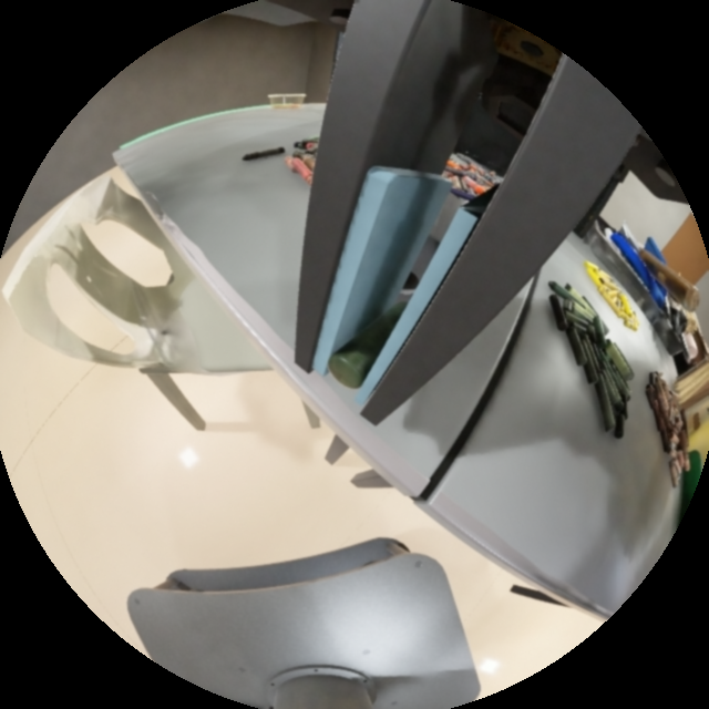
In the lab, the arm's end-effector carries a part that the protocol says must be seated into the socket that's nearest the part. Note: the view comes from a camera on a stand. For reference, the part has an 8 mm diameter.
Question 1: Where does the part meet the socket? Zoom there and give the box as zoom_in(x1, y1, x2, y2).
zoom_in(280, 210, 510, 440)
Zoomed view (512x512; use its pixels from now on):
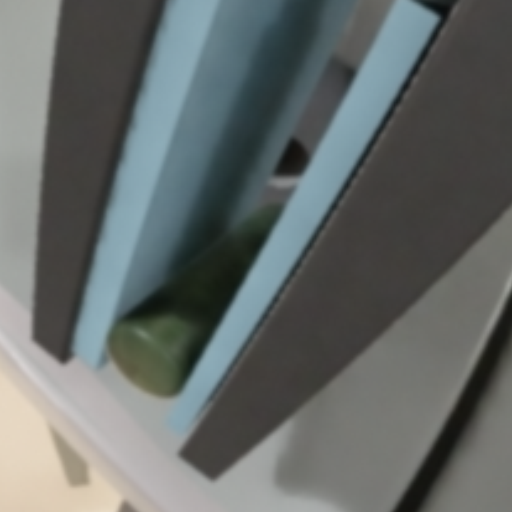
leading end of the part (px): [282, 229]
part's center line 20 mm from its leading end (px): [213, 294]
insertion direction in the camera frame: [0.37, -0.77, 0.52]
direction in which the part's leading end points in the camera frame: [0.50, -0.45, 0.74]
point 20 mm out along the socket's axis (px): [231, 265]
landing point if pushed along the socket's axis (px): [297, 185]
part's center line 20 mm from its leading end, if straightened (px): [234, 356]
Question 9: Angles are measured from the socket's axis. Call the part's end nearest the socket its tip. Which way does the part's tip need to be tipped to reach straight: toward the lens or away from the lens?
Toward the lens, by 20°.
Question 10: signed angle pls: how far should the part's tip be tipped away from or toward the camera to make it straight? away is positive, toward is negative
-20°
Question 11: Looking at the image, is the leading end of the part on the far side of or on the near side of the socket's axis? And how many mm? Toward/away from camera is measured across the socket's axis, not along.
2.9 mm to the far side
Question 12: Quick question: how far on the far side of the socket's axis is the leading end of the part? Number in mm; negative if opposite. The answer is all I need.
2.9
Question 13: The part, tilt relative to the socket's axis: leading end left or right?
right
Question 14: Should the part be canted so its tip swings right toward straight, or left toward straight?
Left
